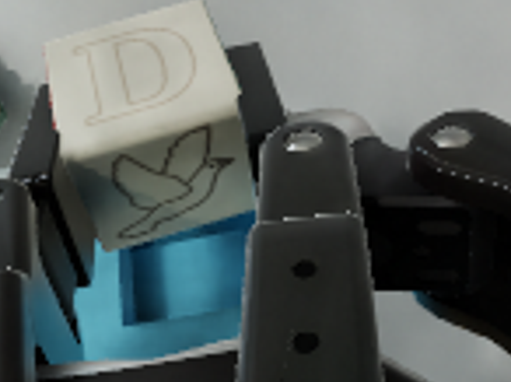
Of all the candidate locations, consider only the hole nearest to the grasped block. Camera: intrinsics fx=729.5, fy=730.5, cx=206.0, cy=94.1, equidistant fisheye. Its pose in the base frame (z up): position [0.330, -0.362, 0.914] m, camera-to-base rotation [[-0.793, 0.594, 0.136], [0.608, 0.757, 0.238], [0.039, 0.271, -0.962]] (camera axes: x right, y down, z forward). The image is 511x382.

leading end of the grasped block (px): (167, 174)
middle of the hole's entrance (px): (189, 255)
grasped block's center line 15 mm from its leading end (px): (152, 125)
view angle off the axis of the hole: 38 deg
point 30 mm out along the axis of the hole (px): (160, 159)
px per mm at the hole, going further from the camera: 3.6
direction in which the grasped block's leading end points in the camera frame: [0.14, 0.68, 0.72]
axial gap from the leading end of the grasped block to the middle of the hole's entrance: 22 mm
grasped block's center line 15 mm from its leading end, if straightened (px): (150, 119)
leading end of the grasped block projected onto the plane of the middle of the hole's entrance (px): (188, 243)
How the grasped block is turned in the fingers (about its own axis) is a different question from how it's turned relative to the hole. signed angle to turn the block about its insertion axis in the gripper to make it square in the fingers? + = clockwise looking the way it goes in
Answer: +8°
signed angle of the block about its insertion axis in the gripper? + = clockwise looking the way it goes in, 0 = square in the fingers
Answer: -8°
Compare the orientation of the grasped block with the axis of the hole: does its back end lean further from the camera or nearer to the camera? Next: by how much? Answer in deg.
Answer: 6 deg nearer
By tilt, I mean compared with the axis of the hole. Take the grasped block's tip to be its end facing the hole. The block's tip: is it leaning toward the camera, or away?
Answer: away
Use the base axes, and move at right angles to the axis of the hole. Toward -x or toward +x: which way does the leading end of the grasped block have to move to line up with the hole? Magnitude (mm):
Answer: 1 mm +x
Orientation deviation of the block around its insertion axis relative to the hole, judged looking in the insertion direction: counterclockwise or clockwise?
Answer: counterclockwise
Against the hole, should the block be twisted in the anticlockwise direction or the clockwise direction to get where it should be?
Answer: clockwise
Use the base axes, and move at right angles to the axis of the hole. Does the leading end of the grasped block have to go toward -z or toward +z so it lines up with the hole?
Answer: +z
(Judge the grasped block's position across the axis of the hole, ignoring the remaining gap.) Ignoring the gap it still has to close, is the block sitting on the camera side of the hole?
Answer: No
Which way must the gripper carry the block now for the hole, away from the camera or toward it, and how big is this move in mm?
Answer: Toward the camera, 3 mm.
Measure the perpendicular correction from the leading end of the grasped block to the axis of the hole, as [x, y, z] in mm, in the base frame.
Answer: [0.6, 1.2, 3.0]
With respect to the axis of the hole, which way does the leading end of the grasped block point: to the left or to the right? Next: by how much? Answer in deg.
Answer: 0 deg
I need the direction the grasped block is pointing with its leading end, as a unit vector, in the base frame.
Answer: [0.39, 0.77, -0.50]
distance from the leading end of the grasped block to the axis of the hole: 3 mm
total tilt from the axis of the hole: 6 deg
